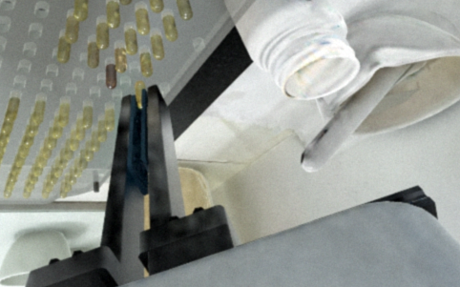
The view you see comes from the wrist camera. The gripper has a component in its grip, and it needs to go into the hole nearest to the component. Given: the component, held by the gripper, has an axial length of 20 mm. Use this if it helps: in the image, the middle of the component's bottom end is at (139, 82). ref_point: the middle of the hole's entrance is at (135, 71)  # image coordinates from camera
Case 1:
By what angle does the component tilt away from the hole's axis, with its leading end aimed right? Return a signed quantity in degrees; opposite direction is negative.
-1.1
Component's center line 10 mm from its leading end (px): (141, 94)
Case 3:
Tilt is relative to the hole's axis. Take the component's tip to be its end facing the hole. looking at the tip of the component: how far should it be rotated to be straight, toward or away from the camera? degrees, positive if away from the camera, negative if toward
-9.1°
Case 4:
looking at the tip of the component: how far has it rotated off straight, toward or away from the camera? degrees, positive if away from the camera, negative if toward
+9.1°
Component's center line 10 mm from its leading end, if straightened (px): (140, 96)
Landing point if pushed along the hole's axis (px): (138, 73)
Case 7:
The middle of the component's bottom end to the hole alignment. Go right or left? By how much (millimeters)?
Left, 2.0 mm
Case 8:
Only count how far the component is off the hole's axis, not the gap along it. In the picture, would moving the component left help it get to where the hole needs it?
Yes
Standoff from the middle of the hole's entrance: 6.4 mm
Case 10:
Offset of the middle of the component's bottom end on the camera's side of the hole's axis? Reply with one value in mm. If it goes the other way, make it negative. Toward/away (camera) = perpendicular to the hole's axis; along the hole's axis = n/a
-2.3
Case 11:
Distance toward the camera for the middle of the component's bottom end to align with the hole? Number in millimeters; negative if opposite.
+2.3
